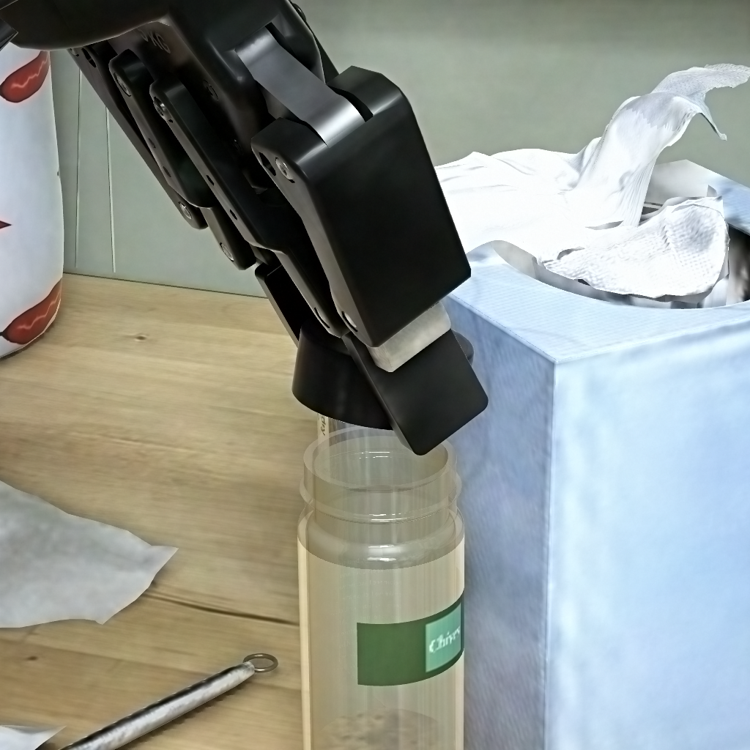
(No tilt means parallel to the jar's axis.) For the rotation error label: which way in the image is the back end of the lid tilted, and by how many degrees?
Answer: Right, 8°
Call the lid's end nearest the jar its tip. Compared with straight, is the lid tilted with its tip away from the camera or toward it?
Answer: It's tilted with its tip toward the camera.
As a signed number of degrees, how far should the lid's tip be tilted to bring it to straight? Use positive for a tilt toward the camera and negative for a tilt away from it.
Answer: -5°
